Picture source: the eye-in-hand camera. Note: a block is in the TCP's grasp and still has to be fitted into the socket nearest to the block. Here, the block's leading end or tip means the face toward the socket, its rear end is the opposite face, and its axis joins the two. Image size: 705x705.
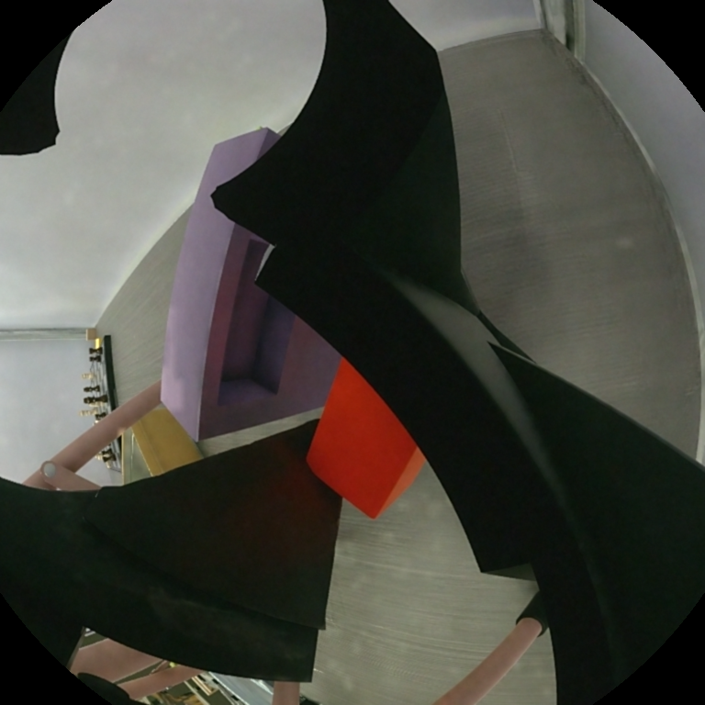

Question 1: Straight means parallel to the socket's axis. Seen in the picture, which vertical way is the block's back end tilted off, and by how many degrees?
Down, 6°

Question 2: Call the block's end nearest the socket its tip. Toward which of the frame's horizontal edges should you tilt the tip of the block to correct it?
Toward the bottom edge

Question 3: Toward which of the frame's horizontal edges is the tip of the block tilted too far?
Toward the top edge

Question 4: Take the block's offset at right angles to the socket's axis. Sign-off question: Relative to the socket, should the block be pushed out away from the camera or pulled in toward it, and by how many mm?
In toward the camera, 13.3 mm

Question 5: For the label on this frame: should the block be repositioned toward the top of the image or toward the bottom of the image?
Top

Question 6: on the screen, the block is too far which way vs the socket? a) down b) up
a
